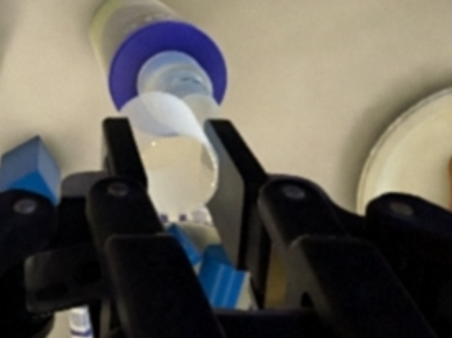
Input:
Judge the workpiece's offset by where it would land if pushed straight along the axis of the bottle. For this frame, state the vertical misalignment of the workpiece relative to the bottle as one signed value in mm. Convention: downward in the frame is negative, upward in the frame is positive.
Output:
+6.5 mm
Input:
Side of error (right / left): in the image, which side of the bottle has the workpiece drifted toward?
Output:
Left
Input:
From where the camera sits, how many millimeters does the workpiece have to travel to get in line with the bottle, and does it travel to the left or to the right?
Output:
20.4 mm, to the right
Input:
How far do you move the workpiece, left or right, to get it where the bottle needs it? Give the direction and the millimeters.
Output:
20.4 mm right
